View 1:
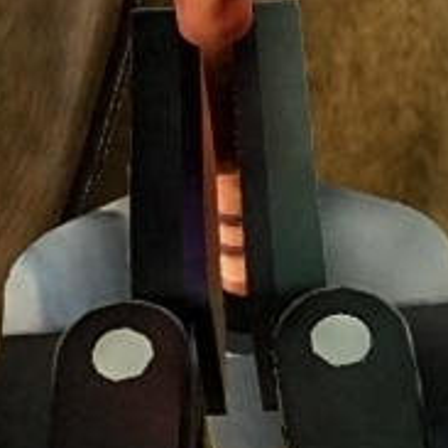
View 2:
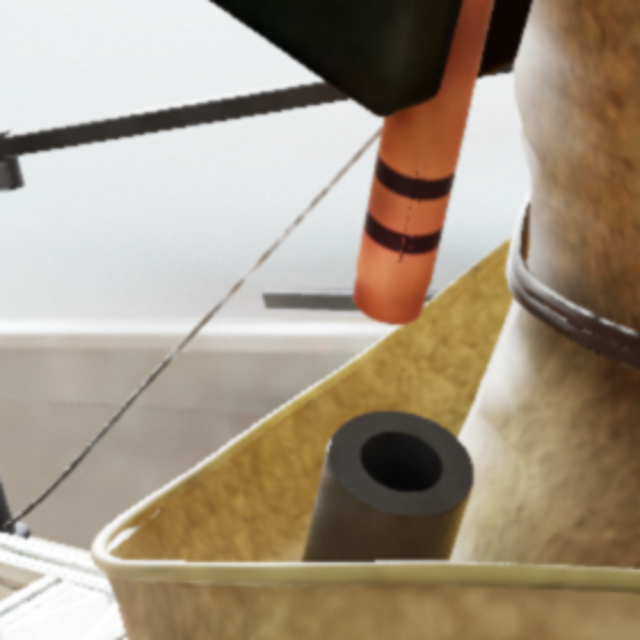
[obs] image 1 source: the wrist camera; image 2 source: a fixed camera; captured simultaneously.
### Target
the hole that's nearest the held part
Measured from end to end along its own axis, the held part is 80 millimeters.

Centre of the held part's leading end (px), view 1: (243, 271)
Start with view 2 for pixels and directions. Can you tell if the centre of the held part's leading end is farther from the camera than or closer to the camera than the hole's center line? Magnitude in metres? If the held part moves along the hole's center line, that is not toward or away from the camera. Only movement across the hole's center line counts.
Farther, 0.0034 m
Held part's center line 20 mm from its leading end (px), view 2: (421, 140)
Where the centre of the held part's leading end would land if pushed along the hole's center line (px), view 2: (357, 428)
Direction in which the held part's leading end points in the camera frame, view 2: [-0.12, 0.76, 0.64]
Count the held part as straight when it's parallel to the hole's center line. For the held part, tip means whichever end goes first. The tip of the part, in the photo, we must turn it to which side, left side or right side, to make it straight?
left
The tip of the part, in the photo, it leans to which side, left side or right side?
right
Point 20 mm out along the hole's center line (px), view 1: (237, 220)
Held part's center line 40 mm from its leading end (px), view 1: (220, 65)
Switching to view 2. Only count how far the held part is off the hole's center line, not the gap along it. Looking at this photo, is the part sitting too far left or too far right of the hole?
It's sitting too far left.
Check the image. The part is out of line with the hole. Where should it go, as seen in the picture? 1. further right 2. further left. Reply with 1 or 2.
1
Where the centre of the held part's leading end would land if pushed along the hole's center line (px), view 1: (251, 345)
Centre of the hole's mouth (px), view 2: (401, 461)
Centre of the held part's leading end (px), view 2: (387, 304)
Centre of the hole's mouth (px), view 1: (246, 306)
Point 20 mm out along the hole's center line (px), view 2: (439, 321)
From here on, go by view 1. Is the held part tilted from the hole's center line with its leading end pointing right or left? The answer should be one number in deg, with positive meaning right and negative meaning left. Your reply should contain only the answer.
0
